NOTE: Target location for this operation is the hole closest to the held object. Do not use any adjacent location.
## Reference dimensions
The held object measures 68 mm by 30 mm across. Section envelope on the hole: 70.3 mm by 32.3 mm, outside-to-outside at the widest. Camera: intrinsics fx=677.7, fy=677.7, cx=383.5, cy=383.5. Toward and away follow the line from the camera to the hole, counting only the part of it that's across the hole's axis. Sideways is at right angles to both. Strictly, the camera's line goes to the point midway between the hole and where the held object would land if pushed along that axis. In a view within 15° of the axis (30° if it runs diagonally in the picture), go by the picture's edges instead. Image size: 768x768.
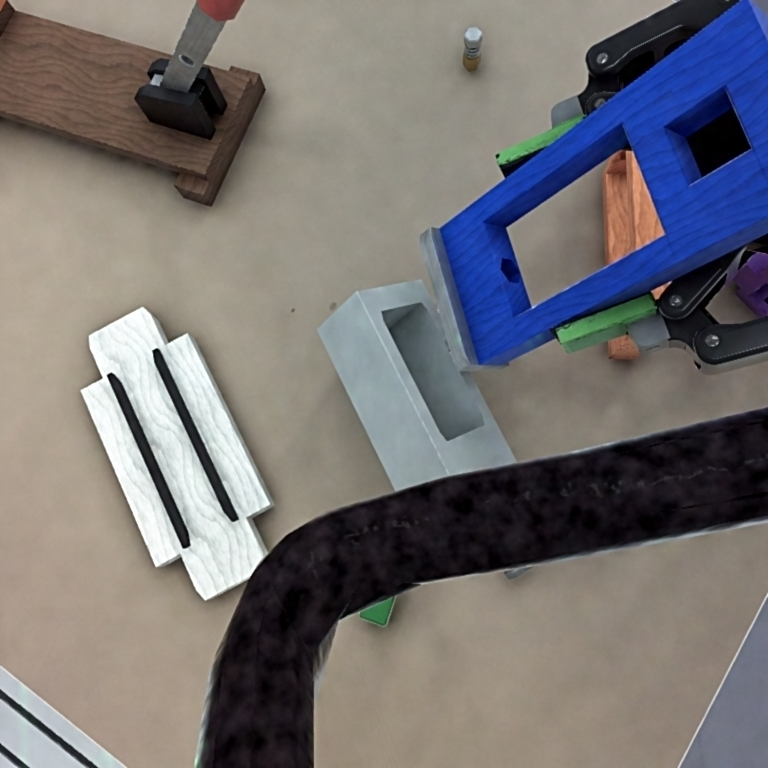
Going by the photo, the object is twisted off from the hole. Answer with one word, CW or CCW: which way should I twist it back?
CCW
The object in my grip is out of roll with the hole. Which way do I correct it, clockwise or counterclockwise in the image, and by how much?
Counterclockwise, by 13°.
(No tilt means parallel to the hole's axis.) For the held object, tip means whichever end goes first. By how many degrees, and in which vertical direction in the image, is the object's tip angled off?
5° up
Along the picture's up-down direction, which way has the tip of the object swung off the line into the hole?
Upward
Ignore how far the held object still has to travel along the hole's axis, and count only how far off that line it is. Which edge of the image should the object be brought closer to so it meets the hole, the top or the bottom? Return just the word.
bottom
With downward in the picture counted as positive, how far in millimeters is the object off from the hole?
-18.2 mm
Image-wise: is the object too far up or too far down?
Too far up
